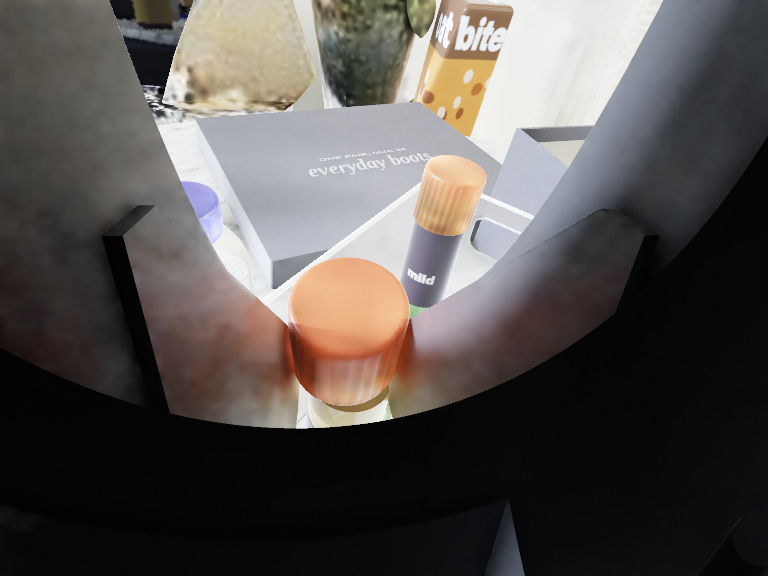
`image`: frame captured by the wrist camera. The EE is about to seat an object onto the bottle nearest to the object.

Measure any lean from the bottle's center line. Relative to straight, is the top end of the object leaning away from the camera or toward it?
It leans 10.0 degrees toward the camera.
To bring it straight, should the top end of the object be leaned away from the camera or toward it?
Lean it 10.0 degrees away from the camera.
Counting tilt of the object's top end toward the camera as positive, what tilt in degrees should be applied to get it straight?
-10.0°
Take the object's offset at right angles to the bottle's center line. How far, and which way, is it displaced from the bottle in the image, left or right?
2 mm left
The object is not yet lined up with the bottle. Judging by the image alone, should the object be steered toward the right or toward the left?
Toward the right
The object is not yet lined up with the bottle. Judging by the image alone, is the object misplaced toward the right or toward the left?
Toward the left
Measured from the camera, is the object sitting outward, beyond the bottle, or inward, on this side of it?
Inward
